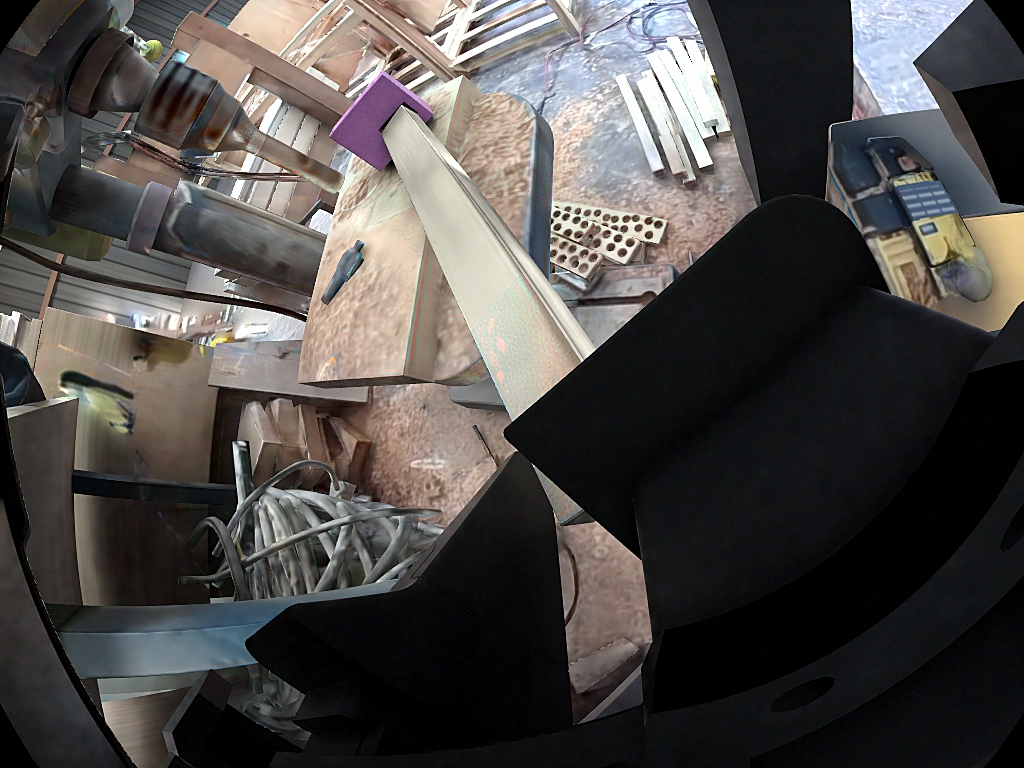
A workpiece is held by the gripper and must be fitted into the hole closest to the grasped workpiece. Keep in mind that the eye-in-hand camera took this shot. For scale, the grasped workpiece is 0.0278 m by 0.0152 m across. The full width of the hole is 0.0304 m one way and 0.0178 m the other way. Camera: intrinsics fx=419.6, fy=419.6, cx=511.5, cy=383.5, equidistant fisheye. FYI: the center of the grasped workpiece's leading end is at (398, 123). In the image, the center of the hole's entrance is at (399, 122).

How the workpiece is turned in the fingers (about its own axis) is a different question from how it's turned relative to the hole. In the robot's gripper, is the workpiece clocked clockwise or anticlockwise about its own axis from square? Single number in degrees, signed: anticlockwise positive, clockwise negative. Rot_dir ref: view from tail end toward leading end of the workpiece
+7
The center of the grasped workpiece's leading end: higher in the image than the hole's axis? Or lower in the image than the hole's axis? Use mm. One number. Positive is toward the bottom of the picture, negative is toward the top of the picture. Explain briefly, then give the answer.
Leading end at (398, 123), hole at (399, 122)
Gap along the axis ≈ 3.0 mm
Pushed straight in, it lands at (398, 122)
Its miss has a component of 0.2 px toward the bottom of the picture
Scale that way ≈ 1.17 px/mm
Offset = 0.2 / 1.17 = 0.2 mm
Final answer: +0.2
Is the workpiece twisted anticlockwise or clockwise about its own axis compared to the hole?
Anticlockwise
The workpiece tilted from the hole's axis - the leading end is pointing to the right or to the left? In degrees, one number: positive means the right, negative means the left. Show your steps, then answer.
Leading end at (398, 123)
50 mm back along its center line: (409, 141)
If it were straight, that would be at (400, 141)
The difference has a component of 8.9 px to the right
At about 1.5 px/mm, that's 8.9 / 1.5 = 5.9 mm
Its tail end leans asin(5.9 / 50) = 7° that way, so its leading end points to the left
Final answer: -7
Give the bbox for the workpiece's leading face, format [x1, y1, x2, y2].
[380, 104, 417, 142]
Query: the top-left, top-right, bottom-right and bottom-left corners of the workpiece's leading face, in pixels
(401, 104), (417, 113), (396, 142), (380, 133)
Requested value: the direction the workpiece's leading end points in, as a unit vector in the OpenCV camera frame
[-0.37, -0.74, 0.56]
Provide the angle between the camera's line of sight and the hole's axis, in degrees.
15
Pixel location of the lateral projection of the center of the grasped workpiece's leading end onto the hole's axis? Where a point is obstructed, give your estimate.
(399, 123)
